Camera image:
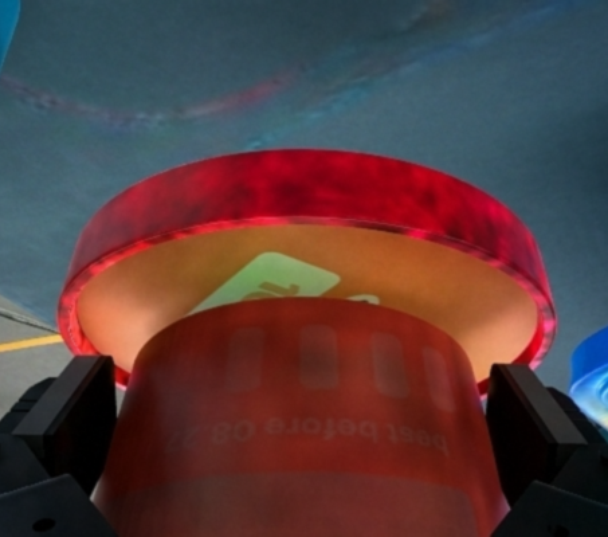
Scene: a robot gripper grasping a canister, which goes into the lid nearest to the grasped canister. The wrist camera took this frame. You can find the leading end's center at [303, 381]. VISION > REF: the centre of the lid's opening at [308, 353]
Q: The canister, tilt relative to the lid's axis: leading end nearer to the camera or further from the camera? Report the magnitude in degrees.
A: 4° further
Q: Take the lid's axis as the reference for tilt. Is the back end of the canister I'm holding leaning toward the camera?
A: Yes.
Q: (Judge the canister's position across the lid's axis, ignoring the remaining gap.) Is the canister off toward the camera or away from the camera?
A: away from the camera
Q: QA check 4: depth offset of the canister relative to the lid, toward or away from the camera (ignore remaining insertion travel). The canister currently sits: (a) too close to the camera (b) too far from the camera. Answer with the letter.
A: b
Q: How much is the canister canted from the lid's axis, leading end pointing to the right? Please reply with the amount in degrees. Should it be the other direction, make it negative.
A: -1
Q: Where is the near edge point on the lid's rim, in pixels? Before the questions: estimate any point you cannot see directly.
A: [311, 224]
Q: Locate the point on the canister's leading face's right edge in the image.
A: [468, 382]
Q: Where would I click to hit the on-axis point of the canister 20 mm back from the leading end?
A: [302, 459]
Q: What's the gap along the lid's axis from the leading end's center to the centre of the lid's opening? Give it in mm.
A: 3 mm
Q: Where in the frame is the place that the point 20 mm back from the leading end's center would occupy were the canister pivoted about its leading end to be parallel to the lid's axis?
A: [301, 461]
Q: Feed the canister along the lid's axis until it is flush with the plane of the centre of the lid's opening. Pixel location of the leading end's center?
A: [304, 369]
